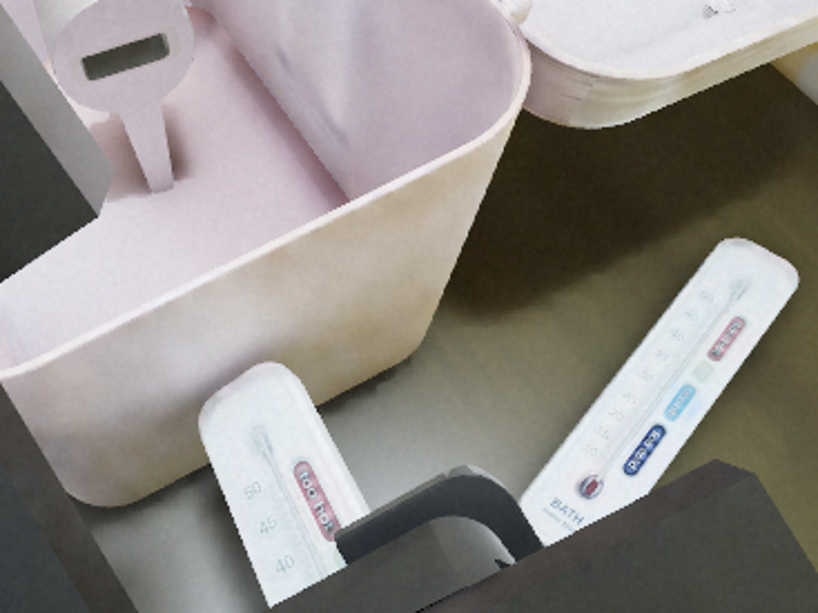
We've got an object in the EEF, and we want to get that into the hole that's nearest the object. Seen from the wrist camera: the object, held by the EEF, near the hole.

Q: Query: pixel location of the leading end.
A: [240, 386]
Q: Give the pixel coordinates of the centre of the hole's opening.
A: [125, 57]
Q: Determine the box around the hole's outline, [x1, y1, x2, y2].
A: [78, 31, 171, 82]
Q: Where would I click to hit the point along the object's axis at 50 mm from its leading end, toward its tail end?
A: [315, 547]
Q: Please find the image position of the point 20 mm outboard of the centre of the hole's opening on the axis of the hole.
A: [140, 100]
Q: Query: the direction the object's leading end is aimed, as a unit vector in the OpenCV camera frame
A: [-0.33, -0.73, 0.60]
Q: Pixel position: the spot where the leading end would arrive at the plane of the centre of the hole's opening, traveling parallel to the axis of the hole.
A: [126, 61]
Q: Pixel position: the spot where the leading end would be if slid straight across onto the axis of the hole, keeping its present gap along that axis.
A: [239, 384]
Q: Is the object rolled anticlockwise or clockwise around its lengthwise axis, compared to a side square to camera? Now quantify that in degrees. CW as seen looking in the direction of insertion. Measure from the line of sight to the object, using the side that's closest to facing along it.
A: Anticlockwise, 16.3 degrees
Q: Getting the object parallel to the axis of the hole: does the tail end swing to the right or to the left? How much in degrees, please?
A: Left, 4.8 degrees
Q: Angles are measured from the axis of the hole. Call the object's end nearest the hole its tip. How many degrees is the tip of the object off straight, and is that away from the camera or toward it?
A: 13.0°, away from the camera
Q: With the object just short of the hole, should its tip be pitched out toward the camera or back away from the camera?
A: Out toward the camera
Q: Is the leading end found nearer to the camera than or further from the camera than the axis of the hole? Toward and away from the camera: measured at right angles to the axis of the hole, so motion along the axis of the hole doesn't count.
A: Further
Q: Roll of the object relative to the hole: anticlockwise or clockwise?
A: Anticlockwise
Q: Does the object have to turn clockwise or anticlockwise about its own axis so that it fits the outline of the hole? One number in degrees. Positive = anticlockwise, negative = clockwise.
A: -21.8
